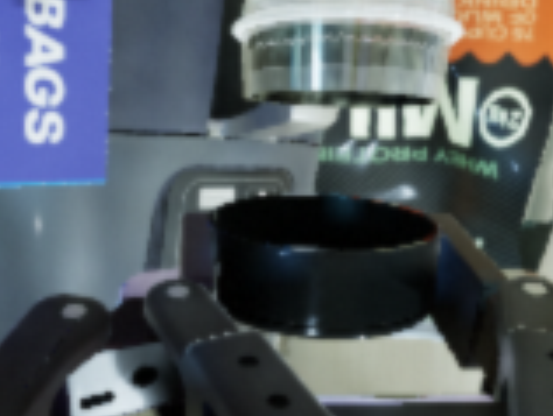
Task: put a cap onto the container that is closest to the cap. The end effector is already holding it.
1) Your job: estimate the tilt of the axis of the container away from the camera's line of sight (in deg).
85

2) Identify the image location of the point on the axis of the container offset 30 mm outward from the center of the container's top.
[333, 218]

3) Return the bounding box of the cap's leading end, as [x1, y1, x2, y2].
[206, 193, 440, 253]

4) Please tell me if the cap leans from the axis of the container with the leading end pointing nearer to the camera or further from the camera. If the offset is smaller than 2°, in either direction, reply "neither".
nearer

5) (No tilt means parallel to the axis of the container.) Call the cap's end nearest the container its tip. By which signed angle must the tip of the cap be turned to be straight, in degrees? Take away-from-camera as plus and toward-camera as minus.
+10°

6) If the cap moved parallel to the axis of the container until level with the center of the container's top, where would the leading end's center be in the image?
[327, 94]

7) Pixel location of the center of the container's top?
[340, 100]

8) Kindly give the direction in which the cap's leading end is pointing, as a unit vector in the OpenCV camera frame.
[0.01, -0.97, -0.26]

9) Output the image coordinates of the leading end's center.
[320, 218]

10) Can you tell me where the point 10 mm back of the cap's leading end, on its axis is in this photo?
[318, 258]

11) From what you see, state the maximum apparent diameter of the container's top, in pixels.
198

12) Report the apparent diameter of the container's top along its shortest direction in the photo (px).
18

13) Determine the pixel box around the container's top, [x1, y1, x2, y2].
[244, 89, 441, 108]

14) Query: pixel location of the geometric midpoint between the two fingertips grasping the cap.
[311, 243]

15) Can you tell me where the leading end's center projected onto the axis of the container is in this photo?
[333, 215]
